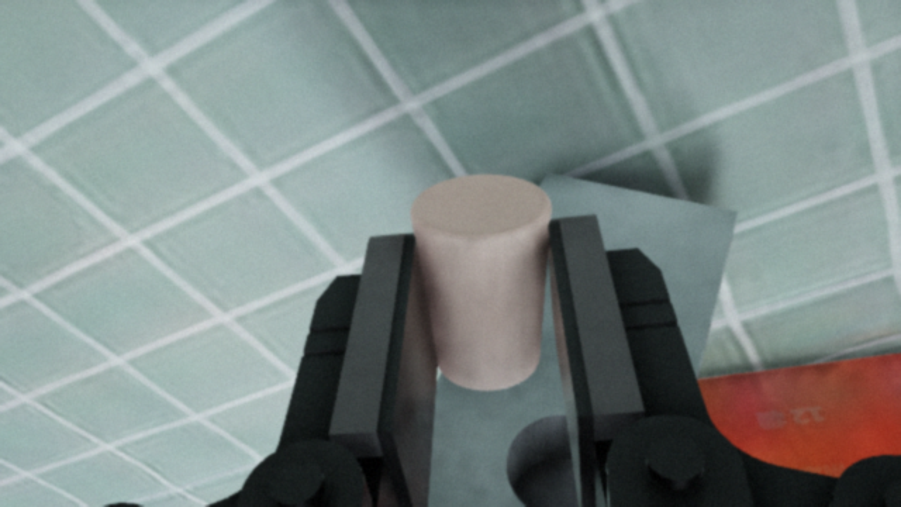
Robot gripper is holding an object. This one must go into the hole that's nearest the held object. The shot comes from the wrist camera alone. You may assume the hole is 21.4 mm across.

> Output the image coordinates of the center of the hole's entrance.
(565,465)
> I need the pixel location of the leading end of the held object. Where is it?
(488,358)
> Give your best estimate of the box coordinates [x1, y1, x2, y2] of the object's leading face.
[436, 327, 540, 393]
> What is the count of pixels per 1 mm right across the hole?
5.6
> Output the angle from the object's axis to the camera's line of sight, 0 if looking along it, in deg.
51°
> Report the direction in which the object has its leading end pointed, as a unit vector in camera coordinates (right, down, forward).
[0.06, 0.86, 0.51]
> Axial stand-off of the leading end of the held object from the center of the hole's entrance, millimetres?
31.5 mm
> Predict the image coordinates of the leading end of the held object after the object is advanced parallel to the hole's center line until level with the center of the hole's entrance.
(495,461)
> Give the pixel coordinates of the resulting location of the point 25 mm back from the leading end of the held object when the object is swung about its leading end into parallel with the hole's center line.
(479,243)
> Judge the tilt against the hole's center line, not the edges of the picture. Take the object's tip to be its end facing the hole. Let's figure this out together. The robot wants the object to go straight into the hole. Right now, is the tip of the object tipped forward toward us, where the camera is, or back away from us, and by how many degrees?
Forward toward us, 14 degrees.
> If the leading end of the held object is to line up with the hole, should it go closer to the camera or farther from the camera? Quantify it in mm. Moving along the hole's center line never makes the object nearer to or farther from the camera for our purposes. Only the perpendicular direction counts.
Closer, 0.5 mm
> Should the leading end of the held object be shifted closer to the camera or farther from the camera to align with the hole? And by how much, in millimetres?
Closer, 0.5 mm
